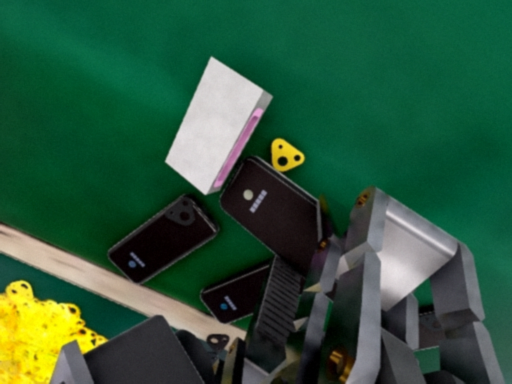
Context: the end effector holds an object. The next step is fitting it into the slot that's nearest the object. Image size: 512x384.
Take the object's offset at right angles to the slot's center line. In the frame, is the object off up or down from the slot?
down
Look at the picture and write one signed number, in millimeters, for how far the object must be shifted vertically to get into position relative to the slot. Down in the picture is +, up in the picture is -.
-17.1 mm
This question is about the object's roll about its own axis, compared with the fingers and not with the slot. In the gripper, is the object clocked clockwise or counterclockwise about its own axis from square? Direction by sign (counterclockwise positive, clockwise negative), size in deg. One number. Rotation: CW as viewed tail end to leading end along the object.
-4
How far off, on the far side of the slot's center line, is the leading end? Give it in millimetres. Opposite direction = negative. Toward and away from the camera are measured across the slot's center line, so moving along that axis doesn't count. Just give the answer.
+21.6
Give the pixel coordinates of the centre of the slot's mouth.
(236, 150)
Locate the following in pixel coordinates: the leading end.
(232, 178)
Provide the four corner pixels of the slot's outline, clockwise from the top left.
(252, 114), (259, 117), (223, 180), (215, 182)
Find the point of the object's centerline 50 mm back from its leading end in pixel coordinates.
(286, 221)
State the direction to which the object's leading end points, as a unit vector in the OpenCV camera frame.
[-0.77, -0.59, 0.24]
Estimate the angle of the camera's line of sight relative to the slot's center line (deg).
67°
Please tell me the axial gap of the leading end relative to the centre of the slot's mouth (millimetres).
1.2 mm
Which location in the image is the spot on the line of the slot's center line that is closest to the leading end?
(238, 151)
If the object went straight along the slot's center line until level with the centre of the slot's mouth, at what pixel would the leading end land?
(230, 177)
